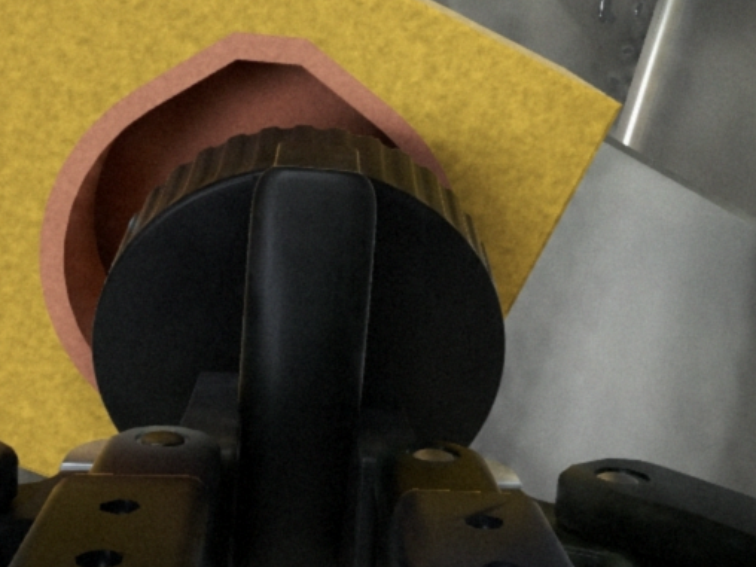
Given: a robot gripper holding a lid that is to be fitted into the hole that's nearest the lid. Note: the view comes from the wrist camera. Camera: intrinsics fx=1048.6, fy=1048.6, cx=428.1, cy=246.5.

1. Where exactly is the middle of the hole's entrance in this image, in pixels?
(256, 268)

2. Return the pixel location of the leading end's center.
(305, 304)

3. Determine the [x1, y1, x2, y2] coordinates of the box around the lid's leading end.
[113, 124, 492, 459]

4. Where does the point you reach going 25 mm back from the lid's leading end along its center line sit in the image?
(301, 374)

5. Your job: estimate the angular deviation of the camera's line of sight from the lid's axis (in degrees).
27.1

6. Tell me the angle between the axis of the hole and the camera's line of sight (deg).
19.3

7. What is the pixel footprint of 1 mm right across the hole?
5.4

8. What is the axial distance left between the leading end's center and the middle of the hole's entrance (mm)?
5.5

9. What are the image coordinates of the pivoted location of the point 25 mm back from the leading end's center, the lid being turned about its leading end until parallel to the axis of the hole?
(305, 360)

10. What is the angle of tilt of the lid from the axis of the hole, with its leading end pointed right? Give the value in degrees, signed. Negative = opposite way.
0.9

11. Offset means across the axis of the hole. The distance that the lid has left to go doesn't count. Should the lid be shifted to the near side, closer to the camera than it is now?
Yes

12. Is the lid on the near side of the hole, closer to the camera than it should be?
No

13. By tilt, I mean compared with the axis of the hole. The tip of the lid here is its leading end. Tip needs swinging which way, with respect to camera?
Away from the camera.

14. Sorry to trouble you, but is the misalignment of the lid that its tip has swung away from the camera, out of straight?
No
